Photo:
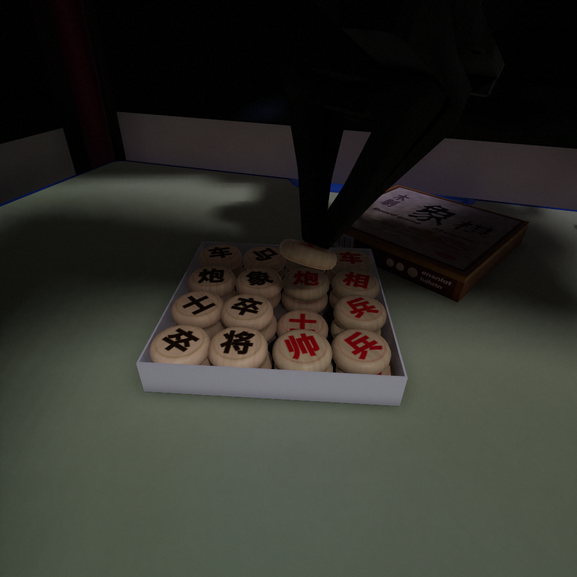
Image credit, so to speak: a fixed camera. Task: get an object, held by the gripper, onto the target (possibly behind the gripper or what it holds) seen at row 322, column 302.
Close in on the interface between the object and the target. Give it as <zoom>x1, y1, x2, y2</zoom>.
<zoom>210, 190, 380, 360</zoom>
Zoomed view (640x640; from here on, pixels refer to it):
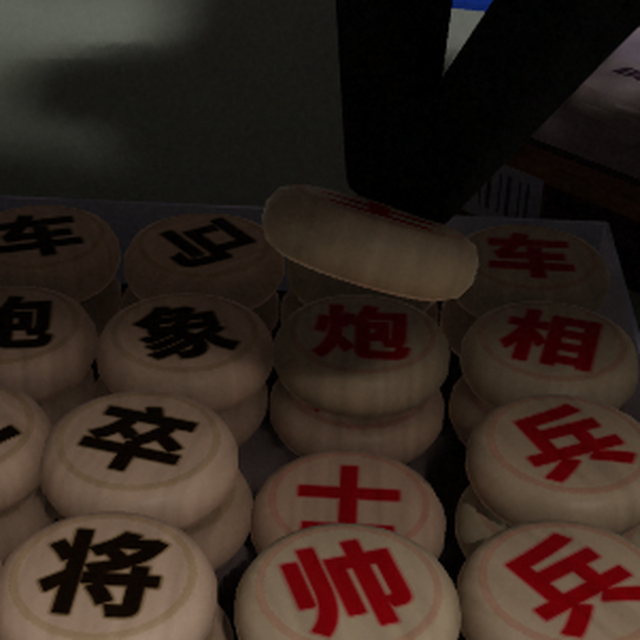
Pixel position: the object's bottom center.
(360, 273)
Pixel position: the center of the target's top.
(349, 500)
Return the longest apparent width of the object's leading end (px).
207 px
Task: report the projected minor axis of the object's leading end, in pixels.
27 px
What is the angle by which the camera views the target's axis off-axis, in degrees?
51°
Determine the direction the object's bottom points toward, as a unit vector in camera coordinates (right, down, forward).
[-0.28, 0.94, 0.21]
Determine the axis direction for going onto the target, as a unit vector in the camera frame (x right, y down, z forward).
[-0.02, 0.83, 0.56]
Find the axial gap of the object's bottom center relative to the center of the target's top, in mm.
35 mm
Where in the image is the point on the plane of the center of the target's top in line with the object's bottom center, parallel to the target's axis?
(348, 498)
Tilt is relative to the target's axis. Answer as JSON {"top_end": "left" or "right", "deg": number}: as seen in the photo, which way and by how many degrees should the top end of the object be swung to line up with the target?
{"top_end": "left", "deg": 14}
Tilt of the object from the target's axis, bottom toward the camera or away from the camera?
toward
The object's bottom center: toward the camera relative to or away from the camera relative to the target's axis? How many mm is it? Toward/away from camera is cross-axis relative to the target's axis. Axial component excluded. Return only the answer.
0 mm
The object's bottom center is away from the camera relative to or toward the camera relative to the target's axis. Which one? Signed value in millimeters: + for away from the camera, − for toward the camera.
0
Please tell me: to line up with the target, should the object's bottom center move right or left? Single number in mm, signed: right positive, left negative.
0
